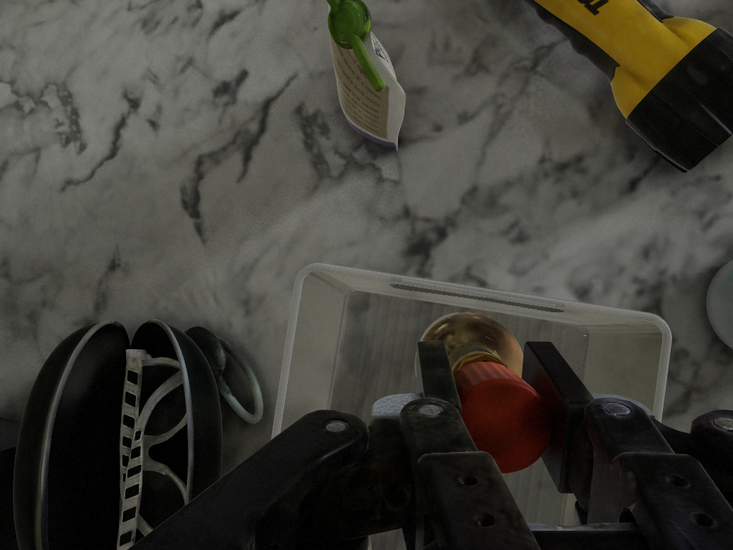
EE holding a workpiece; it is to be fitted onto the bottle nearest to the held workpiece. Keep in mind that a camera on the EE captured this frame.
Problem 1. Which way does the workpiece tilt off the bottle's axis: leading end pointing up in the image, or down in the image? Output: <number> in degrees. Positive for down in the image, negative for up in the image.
-11.6

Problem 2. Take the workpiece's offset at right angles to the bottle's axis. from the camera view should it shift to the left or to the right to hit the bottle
to the right

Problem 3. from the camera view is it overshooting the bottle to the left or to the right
to the left

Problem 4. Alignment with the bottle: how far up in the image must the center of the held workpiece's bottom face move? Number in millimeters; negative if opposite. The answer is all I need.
1.0

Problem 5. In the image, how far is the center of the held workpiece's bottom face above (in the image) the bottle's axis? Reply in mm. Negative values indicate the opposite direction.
-1.0

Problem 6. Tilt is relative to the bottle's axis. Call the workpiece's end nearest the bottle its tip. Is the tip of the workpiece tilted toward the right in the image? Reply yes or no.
no

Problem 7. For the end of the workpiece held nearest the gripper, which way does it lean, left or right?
right

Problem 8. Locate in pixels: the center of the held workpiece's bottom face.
[485, 403]

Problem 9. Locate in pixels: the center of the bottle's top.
[483, 385]

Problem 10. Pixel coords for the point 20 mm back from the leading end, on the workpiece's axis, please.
[502, 433]

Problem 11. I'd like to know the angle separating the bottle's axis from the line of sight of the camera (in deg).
7.0°

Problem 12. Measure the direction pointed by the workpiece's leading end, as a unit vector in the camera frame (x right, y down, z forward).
[-0.01, -0.13, 0.99]

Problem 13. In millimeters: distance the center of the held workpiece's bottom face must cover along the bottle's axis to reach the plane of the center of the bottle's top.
Unclear when looking along the axis: about 22 to 44 mm. A side view would help.

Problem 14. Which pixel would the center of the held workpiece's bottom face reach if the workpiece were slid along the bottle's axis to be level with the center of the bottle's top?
[476, 388]

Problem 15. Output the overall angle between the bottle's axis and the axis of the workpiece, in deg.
13.5°
